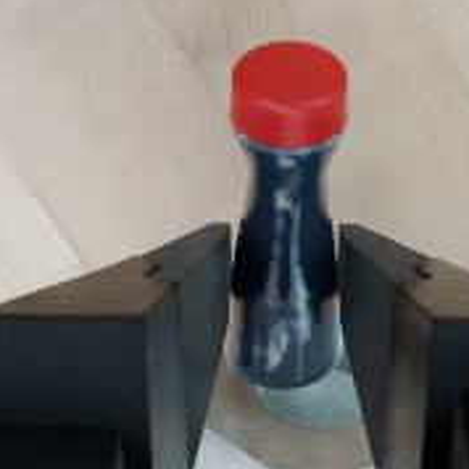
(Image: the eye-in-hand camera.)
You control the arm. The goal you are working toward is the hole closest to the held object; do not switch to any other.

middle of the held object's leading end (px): x=282, y=345
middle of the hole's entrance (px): x=321, y=377
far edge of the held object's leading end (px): x=284, y=302
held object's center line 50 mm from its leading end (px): x=288, y=137
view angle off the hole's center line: 45°
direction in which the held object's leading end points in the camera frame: [-0.02, 0.72, 0.69]
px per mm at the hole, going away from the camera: 3.8
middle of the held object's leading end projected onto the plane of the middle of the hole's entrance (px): x=282, y=367
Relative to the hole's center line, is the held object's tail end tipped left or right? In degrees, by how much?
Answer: right, 1°
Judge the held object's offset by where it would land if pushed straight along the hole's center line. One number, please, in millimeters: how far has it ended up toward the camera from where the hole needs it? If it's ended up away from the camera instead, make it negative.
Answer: -2.5 mm
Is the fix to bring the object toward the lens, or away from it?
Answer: Toward the lens, 2.5 mm.
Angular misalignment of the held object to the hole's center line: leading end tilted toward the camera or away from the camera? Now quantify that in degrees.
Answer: away, 5°
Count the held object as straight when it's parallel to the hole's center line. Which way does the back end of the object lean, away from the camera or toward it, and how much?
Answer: Toward the camera, 5 degrees.
